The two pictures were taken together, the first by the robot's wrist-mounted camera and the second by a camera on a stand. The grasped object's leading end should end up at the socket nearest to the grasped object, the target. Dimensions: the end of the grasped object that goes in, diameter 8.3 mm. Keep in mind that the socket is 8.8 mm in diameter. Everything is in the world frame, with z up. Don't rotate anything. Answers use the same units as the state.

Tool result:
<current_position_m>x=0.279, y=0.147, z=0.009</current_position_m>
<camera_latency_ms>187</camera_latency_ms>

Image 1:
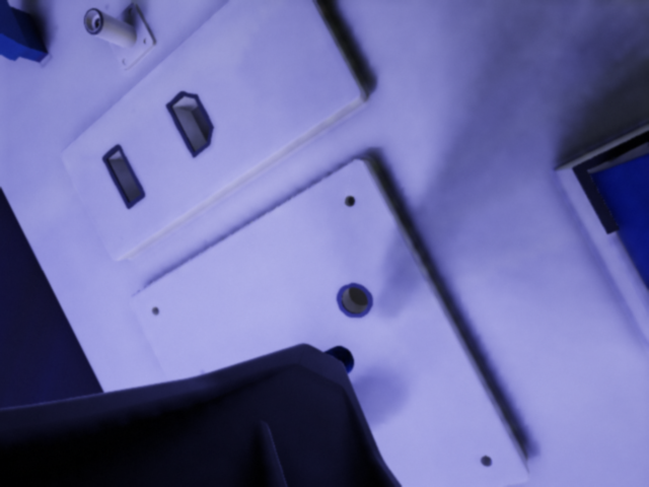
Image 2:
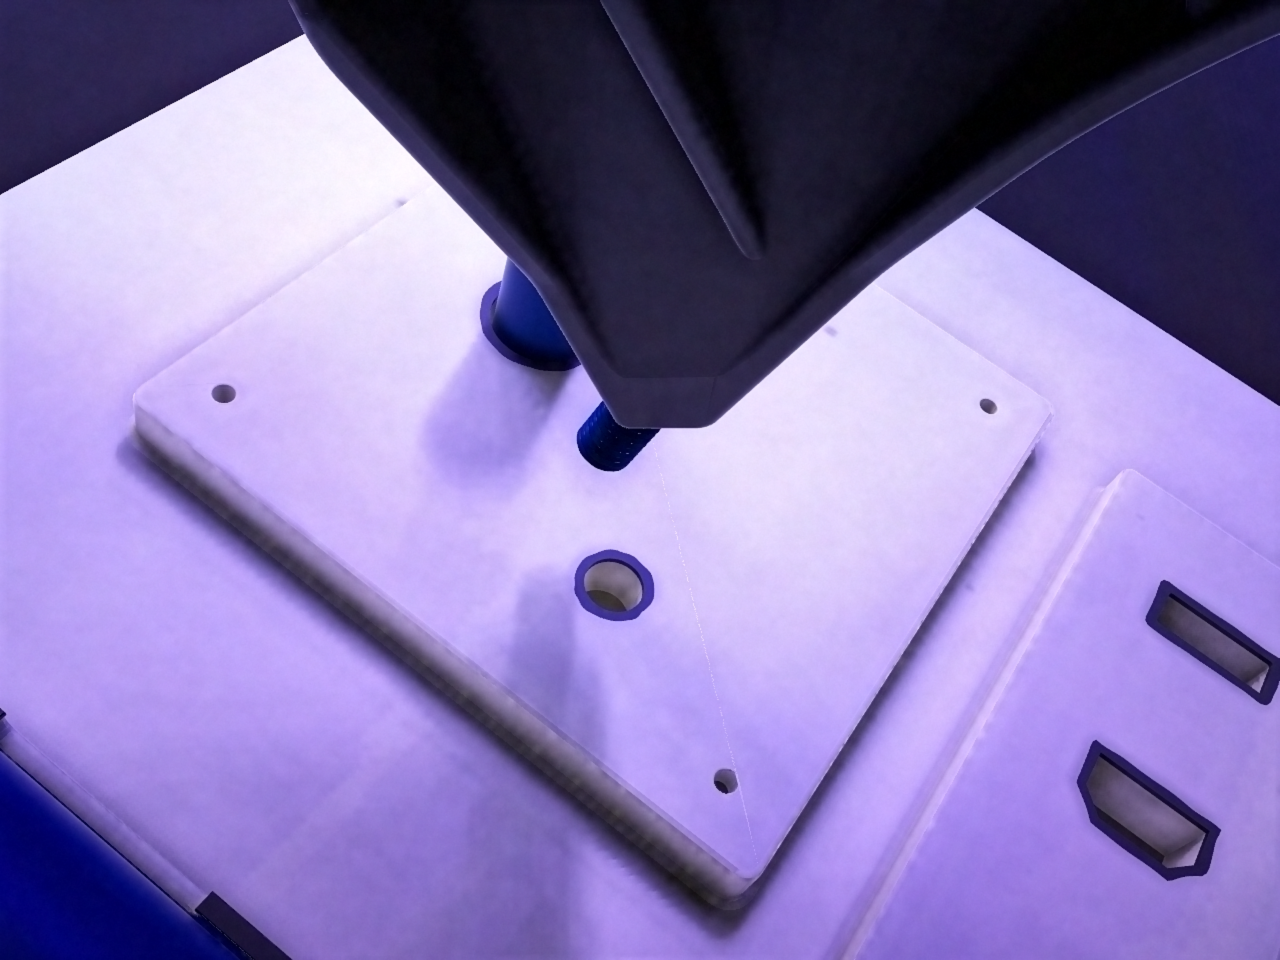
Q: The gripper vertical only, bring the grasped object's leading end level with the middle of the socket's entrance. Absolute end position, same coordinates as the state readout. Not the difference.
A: x=0.279, y=0.147, z=-0.010
